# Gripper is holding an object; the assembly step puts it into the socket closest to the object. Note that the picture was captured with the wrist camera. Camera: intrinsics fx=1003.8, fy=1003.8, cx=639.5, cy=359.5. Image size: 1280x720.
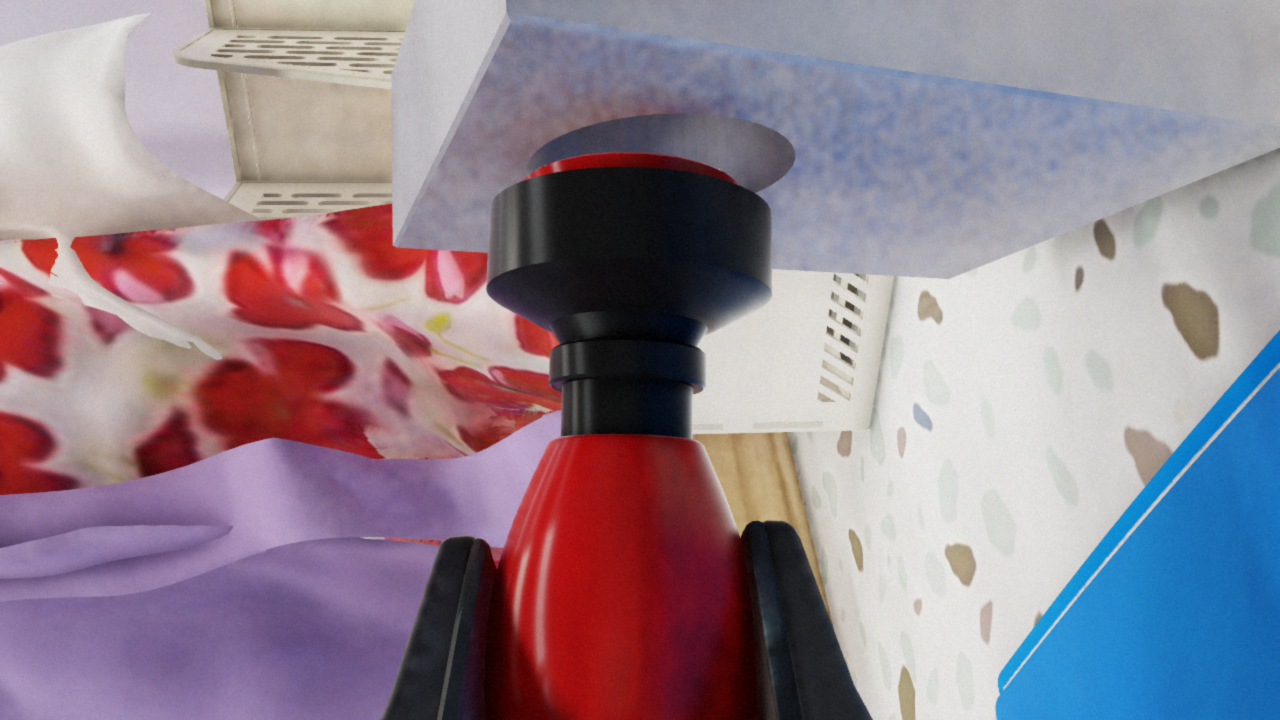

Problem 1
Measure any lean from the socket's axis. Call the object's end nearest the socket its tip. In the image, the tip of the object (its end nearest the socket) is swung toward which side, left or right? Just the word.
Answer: right
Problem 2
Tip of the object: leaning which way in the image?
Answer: Right
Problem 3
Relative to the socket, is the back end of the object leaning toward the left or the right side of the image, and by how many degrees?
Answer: Toward the left side, 4 degrees
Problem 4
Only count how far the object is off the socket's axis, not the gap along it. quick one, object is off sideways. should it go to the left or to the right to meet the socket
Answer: to the right
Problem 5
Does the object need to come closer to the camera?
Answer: No.
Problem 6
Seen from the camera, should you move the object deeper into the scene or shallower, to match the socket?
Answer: Deeper
